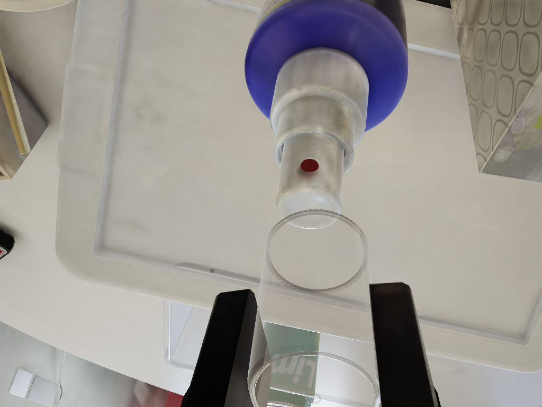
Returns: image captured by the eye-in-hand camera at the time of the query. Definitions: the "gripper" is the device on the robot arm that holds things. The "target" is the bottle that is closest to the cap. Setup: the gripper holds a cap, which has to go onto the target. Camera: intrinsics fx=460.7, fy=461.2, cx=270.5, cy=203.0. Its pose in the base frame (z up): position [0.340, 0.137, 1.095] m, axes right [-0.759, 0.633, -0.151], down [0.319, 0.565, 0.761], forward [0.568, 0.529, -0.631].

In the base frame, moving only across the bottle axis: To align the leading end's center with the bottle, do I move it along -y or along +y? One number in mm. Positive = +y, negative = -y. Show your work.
Move right ≈ -3.1 mm, along [-0.77, 0.64, 0.00]
Move farther from the camera ≈ 0.1 mm, along [0.64, 0.77, 0.00]
y: -3.1 × 0.64 + 0.1 × 0.77 = -1.9 mm
Answer: -1.9
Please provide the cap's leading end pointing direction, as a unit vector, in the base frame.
[0.24, 0.22, -0.95]
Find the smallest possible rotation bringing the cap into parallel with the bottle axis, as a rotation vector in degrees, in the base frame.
[-13, 14, 0]
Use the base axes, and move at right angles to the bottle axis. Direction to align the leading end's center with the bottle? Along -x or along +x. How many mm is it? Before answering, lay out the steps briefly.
Move right ≈ -3.1 mm, along [-0.77, 0.64, 0.00]
Move farther from the camera ≈ 0.1 mm, along [0.64, 0.77, 0.00]
x: -3.1 × -0.77 + 0.1 × 0.64 = 2.5 mm
Answer: 2.5 mm +x
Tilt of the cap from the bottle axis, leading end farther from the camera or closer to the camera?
farther
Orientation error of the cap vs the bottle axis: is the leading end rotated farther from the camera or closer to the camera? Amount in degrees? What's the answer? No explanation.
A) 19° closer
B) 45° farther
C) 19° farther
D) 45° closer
C
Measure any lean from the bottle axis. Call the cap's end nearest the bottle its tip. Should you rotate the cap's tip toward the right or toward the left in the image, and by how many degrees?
Toward the right, 3°
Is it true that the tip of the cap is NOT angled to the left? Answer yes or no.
no
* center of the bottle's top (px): [307, 210]
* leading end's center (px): [316, 253]
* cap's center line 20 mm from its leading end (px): [314, 318]
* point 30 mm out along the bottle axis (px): [292, 327]
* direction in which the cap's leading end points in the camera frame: [0.10, -0.52, 0.85]
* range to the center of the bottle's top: 11.1 cm
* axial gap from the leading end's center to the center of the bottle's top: 11.9 mm
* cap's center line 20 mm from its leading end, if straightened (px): [307, 337]
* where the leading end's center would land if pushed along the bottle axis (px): [320, 211]
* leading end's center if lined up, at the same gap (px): [302, 251]
